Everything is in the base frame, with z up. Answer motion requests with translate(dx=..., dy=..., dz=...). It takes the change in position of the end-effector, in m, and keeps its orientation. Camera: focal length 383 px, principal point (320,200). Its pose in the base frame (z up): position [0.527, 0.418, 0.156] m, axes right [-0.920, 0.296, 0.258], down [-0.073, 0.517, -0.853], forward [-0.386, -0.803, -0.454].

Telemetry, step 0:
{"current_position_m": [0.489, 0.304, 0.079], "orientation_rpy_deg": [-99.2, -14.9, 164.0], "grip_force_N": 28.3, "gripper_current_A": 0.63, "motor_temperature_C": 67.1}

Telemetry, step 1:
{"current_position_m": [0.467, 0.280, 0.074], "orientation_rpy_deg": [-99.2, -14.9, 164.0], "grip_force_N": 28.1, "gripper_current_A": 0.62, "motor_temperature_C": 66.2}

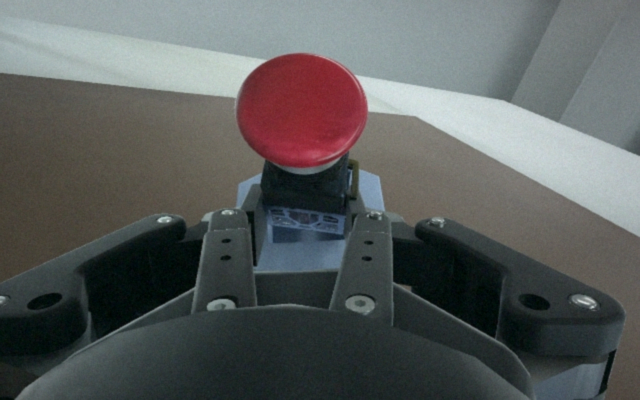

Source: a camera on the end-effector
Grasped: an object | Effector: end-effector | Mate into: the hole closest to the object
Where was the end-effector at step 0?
[0.489, 0.304, 0.079]
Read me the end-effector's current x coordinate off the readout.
0.467 m
